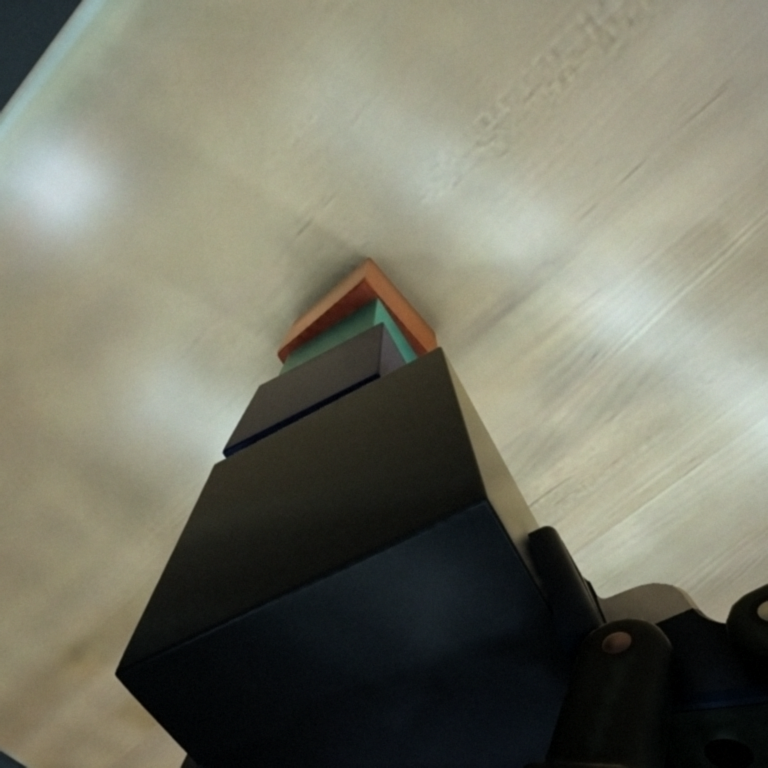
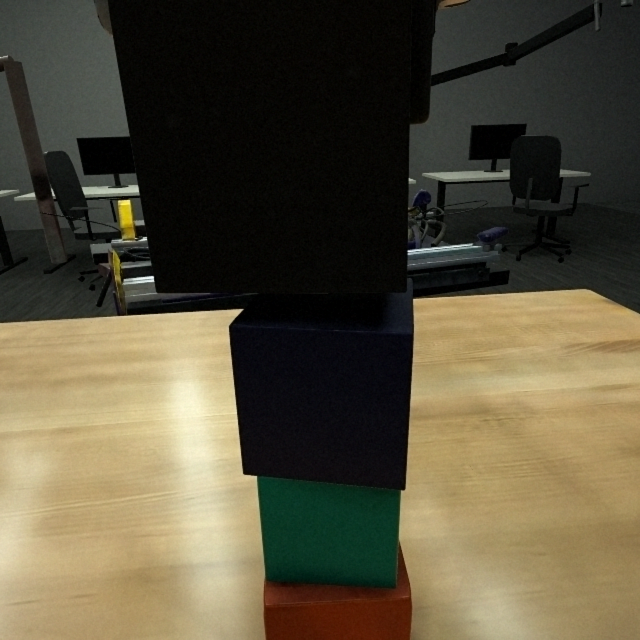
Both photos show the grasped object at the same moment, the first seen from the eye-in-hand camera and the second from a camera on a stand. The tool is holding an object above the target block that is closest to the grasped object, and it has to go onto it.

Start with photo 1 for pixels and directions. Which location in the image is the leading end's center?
[386, 504]
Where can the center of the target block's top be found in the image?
[343, 485]
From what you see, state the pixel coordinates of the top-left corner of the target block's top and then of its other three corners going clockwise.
[218, 451], [379, 371], [463, 518], [311, 584]
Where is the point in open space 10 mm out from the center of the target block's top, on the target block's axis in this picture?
[339, 504]
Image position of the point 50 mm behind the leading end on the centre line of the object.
[391, 646]
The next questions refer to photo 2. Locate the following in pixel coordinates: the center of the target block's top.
[331, 298]
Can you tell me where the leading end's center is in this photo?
[301, 264]
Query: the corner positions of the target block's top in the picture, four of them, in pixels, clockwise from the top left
[274, 274], [413, 277], [415, 333], [225, 325]
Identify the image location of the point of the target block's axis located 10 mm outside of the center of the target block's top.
[331, 266]
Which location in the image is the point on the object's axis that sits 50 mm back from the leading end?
[290, 91]
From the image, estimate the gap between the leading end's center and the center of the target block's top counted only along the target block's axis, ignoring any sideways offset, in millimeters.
8.7 mm
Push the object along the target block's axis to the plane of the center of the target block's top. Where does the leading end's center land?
[302, 290]
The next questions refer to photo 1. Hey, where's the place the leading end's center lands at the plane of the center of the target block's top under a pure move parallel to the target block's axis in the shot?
[387, 487]
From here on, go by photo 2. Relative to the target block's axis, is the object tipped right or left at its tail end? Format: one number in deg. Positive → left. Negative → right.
+1
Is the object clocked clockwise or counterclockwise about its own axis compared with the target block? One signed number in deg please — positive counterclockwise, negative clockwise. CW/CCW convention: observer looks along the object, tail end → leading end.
0
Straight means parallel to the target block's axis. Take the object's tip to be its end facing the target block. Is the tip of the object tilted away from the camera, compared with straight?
No
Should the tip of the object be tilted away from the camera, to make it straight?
Yes
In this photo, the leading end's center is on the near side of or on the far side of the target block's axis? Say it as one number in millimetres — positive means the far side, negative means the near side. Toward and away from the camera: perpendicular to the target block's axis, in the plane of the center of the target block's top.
+8.2
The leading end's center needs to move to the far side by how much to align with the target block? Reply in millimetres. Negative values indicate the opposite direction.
-8.2
